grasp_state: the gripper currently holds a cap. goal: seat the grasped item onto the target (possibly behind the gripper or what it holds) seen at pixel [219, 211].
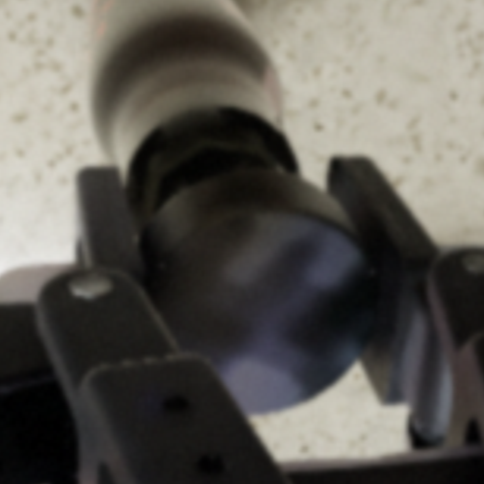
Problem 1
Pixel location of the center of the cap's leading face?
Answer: (243, 271)

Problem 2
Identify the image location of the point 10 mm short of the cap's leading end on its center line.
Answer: (257, 311)

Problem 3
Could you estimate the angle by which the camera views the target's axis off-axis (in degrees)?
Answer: 22

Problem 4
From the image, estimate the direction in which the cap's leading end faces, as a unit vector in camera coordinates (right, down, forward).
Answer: [-0.03, -0.40, 0.91]

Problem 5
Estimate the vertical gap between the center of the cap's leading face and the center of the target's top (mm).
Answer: 40

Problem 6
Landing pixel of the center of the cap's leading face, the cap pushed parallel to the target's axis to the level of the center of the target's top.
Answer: (213, 178)

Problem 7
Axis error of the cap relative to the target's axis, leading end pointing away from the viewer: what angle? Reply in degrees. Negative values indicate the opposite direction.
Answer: -9

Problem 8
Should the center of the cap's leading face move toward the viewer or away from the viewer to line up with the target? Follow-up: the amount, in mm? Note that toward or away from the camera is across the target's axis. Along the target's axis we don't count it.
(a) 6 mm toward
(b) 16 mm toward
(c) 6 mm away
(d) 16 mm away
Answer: c

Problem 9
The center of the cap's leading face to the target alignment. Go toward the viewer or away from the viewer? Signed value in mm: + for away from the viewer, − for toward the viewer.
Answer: 6
